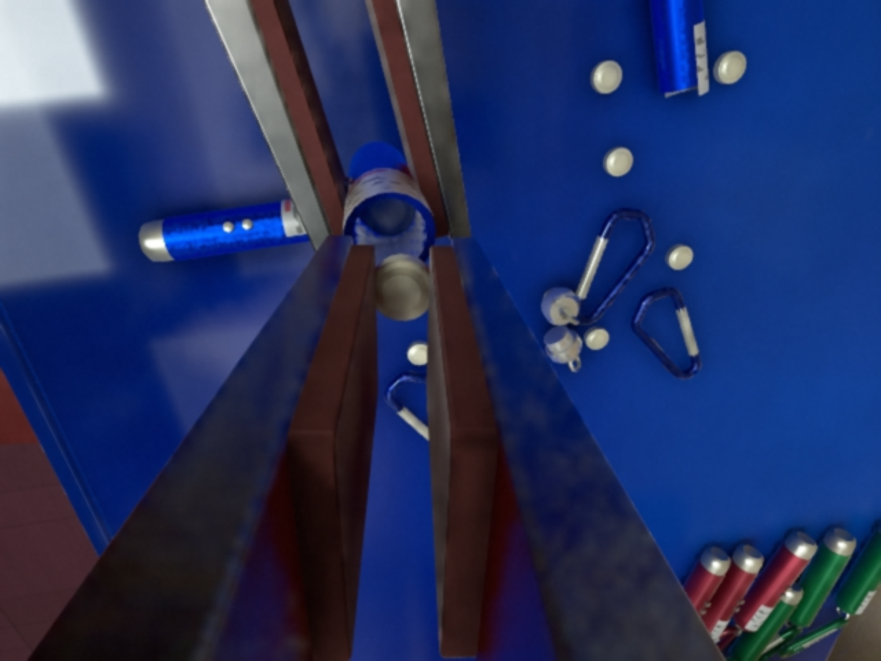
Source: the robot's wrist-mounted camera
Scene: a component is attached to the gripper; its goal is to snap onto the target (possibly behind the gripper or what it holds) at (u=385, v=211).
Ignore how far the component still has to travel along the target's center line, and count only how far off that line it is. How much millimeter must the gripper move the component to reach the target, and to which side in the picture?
1 mm to the left
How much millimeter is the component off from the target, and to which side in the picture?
1 mm to the right
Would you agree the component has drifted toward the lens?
No
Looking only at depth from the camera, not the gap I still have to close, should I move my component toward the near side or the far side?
Toward the near side.
